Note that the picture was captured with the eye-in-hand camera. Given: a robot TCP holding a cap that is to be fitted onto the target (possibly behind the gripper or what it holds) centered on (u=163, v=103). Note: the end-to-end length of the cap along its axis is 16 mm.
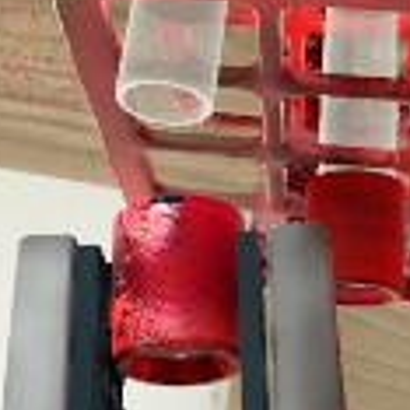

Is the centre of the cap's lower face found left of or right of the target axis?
Right

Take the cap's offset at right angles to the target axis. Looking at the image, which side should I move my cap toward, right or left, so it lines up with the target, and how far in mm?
Left, 3.7 mm

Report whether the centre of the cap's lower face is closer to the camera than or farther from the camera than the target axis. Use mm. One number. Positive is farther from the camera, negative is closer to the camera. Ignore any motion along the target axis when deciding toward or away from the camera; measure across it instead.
0.1

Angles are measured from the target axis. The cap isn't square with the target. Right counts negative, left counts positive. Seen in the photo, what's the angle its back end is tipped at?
-8°

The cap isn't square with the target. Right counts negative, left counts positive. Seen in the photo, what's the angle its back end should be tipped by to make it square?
8°

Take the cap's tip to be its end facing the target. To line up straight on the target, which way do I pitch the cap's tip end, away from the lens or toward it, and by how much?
Toward the lens, 5°

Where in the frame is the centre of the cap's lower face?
(179, 222)

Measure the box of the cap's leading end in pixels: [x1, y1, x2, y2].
[112, 192, 245, 250]

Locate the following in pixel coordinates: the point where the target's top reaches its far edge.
(161, 125)

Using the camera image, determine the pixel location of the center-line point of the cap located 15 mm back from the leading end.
(179, 355)

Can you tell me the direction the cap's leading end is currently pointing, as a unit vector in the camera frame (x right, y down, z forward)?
[-0.01, -0.88, 0.47]

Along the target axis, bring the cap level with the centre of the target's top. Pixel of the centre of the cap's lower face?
(196, 109)
